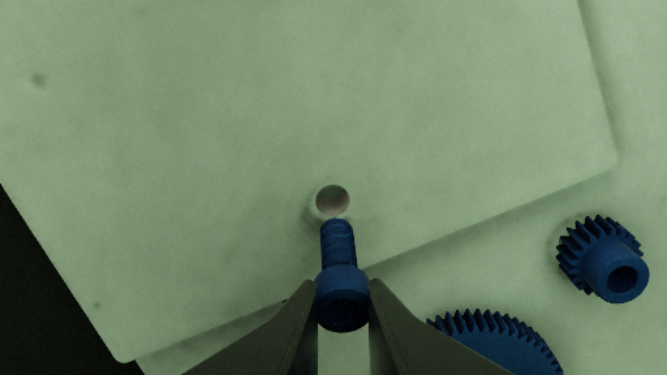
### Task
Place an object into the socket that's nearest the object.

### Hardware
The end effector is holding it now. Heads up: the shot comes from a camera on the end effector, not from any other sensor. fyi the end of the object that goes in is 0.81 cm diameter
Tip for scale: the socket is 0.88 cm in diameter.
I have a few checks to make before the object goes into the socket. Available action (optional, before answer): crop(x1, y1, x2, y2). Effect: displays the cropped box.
crop(220, 110, 420, 310)
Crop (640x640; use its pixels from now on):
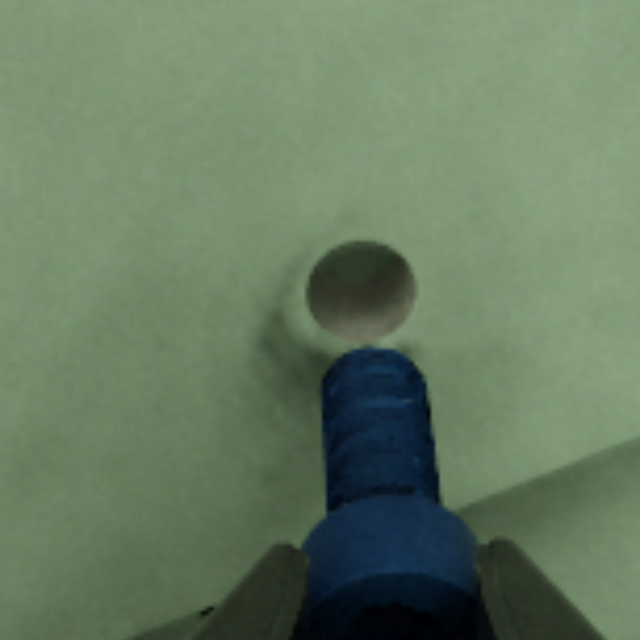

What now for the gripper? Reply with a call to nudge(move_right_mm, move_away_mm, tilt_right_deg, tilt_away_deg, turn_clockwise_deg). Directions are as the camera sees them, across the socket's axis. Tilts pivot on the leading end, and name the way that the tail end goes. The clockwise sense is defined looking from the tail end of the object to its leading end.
nudge(0.3, -1.6, 3, -11, 0)
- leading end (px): (374, 389)
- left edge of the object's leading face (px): (320, 397)
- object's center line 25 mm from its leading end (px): (393, 613)
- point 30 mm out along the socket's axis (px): (389, 453)
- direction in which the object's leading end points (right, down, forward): [-0.05, -0.54, 0.84]
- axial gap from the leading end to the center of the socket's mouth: 15.8 mm
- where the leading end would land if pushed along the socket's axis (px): (360, 310)
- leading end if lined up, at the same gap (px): (375, 370)
